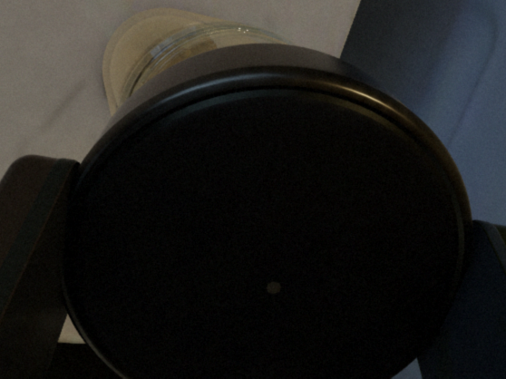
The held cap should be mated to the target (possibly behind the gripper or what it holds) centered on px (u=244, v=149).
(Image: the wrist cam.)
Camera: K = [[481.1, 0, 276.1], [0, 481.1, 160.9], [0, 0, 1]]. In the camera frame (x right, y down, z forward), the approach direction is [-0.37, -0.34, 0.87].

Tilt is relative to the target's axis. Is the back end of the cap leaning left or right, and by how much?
Left, 16°
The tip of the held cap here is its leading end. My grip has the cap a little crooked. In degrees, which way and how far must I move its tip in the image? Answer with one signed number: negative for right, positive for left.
16°
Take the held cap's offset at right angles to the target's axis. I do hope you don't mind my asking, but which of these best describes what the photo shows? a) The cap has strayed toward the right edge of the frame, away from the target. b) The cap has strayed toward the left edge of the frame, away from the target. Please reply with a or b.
b
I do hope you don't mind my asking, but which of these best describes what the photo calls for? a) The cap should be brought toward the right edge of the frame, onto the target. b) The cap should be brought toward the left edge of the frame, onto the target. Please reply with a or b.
a
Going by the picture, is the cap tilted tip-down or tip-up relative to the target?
tip-up
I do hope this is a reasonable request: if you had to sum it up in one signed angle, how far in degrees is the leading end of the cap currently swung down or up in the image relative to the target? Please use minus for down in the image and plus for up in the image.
+3°
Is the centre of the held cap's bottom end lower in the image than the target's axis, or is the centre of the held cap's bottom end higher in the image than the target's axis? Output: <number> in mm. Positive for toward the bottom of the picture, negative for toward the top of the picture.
0.0
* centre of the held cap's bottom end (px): [264, 215]
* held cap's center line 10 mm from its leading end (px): [270, 255]
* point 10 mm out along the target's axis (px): [261, 166]
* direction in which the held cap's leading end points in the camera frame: [-0.10, -0.40, 0.91]
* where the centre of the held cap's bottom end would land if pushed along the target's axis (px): [214, 153]
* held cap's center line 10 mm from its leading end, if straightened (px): [291, 249]
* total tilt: 16°
